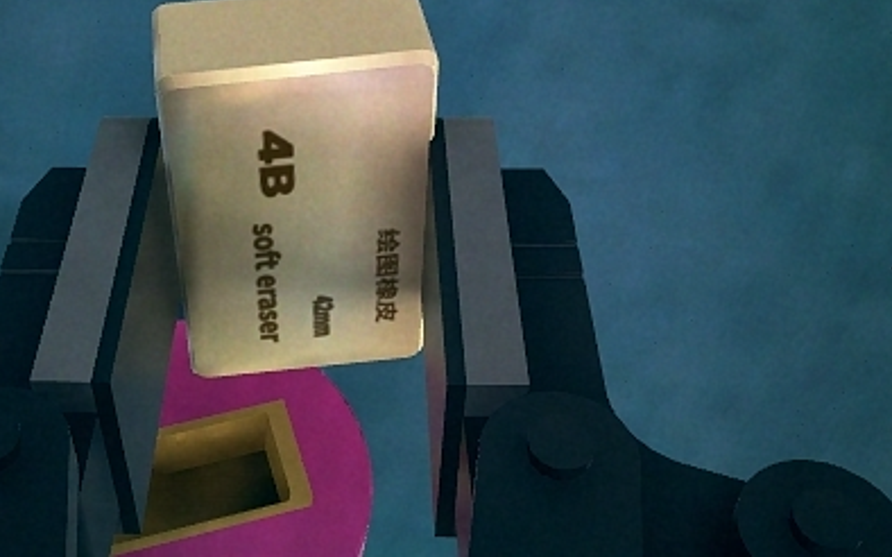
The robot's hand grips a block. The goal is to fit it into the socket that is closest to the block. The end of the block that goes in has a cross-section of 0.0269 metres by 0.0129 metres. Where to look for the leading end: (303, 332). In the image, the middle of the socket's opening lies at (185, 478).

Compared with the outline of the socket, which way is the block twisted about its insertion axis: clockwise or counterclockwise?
It's twisted clockwise.
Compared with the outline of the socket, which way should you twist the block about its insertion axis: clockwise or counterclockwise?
Twist it counterclockwise.
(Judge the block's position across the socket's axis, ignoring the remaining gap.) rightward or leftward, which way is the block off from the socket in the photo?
rightward
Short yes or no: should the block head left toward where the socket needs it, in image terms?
Yes
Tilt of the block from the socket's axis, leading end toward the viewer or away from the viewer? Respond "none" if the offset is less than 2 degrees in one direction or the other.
Toward
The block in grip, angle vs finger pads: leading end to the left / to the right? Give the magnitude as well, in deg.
Right, 1 degree
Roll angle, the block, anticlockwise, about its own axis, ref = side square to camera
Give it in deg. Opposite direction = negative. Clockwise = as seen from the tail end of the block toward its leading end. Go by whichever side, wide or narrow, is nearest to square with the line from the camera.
4
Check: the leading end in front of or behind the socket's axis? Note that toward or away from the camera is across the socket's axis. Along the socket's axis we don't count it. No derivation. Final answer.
In front
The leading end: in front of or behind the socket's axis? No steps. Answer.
In front
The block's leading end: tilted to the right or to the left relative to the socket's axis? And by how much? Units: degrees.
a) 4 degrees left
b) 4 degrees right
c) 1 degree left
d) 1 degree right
b
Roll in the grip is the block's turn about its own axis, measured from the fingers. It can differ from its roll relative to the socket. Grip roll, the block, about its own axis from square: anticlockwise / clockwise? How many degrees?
Anticlockwise, 9 degrees
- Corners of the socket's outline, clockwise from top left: (80, 456), (266, 412), (292, 499), (97, 549)
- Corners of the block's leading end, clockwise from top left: (189, 305), (404, 281), (423, 360), (195, 387)
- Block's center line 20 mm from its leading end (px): (296, 209)
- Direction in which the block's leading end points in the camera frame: [0.03, 0.74, 0.67]
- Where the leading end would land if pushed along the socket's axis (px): (290, 495)
